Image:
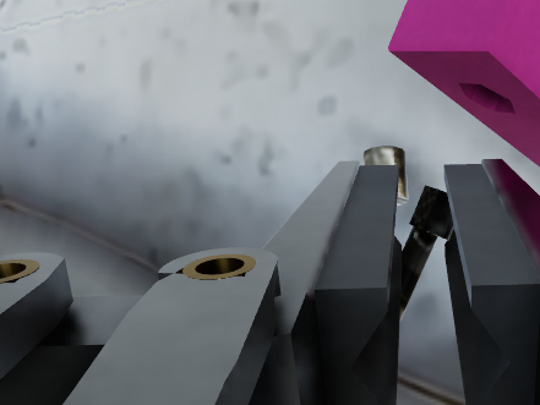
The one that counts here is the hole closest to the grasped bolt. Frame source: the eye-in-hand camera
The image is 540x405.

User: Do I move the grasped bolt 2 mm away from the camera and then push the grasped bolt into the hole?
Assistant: Not yet. That move goes the wrong way. Swing the grasped bolt's rear end 3 degrees toward the camera, pivoting on its leading end. Move the grasped bolt 2 mm toward the camera. Then push it straight in.
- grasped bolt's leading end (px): (445, 193)
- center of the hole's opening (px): (487, 98)
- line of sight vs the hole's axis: 73 degrees
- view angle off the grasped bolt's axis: 85 degrees
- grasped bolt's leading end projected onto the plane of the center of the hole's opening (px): (485, 100)
